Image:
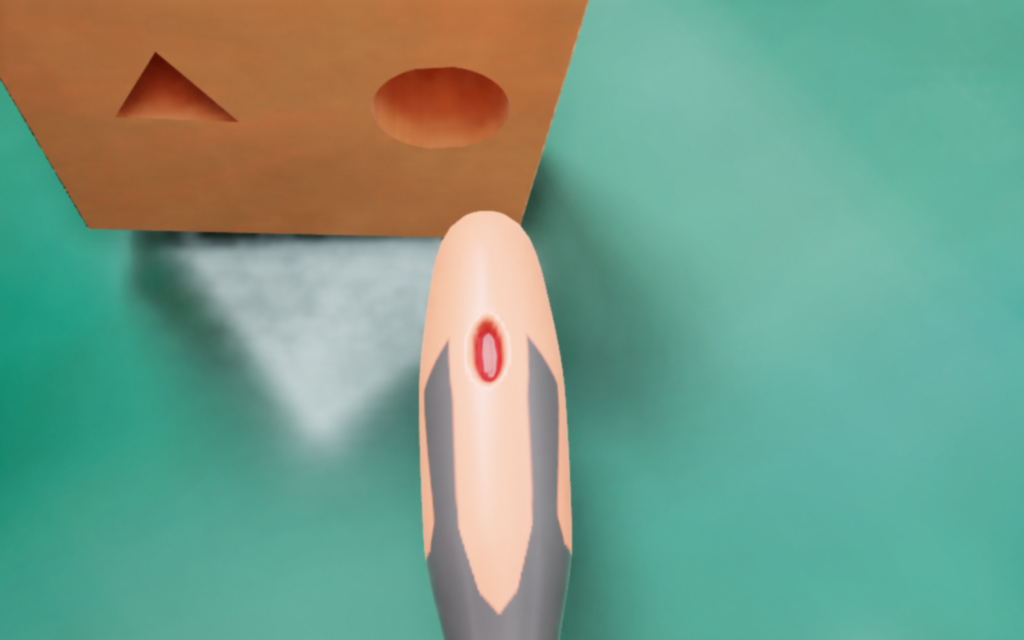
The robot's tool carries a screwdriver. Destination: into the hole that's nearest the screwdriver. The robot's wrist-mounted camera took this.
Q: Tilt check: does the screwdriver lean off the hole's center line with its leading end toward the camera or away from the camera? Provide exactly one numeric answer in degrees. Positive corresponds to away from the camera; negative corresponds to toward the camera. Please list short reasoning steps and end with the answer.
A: If it were straight, the screwdriver would be seen about 61° from end-on
It's seen about 60° from end-on
Its rear end leans 61 - 60 = 1° toward the camera, so its leading end points away from the camera
Final answer: 1
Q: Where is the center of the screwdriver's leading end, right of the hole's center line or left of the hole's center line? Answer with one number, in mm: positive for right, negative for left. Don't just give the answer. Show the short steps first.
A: Leading end at (484, 216), hole at (441, 110)
Gap along the axis ≈ 27.8 mm
Pushed straight in, it lands at (479, 91)
Its miss has a component of 38.8 px right
Scale that way ≈ 5.08 px/mm
Offset = 38.8 / 5.08 = 7.6 mm
Final answer: 7.6
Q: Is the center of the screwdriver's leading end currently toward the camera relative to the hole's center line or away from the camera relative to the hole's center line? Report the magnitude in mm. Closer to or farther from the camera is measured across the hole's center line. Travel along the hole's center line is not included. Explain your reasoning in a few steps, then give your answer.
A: Leading end at (484, 216), hole at (441, 110)
Gap along the axis ≈ 27.8 mm
Pushed straight in, it lands at (479, 91)
Its miss has a component of 18.4 px toward the camera
Scale that way ≈ 3.1 px/mm
Offset = 18.4 / 3.1 = 5.9 mm
Final answer: 5.9 mm toward
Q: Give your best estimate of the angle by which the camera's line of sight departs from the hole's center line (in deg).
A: 54
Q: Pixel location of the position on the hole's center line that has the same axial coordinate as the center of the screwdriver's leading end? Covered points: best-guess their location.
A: (443, 233)
